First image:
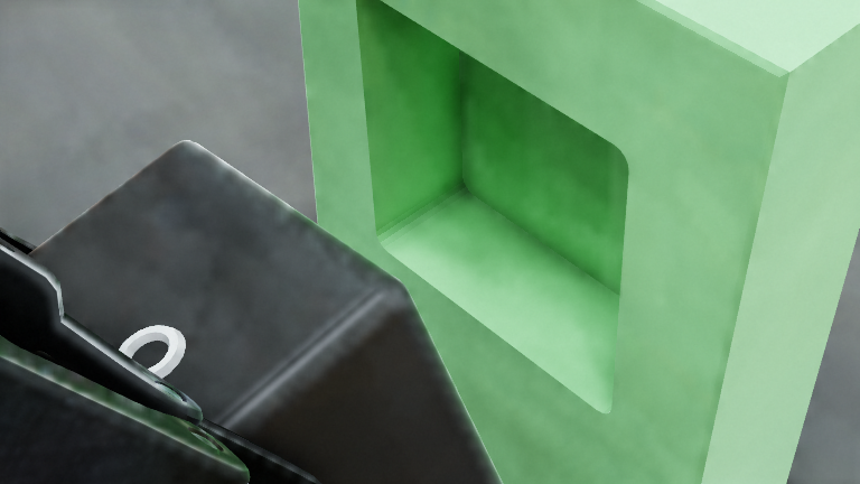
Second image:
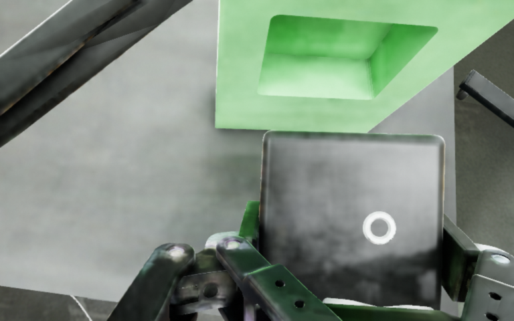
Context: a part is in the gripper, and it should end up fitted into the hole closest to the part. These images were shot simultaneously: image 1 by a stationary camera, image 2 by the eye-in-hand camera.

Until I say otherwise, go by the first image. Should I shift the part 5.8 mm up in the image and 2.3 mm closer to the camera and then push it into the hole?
No. Swing the part's tail end 6° up in the image and 11° closer to the camera, pivoting on its leading end. Twist it 11° clockwise, as seen from its tail end. Then make that move, and slide it straight in.
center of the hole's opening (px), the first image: (484, 206)
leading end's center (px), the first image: (356, 326)
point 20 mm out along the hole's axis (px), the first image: (415, 252)
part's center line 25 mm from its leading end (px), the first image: (260, 408)
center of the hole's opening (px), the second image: (333, 66)
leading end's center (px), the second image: (341, 141)
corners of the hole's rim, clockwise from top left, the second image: (272, 13), (448, 27), (371, 100), (251, 94)
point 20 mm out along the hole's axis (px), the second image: (336, 101)
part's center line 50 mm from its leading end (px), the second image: (339, 240)
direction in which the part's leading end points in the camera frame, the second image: [0.04, -1.00, 0.05]
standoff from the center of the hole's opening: 39.1 mm
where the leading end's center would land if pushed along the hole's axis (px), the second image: (336, 72)
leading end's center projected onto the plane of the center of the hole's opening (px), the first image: (495, 231)
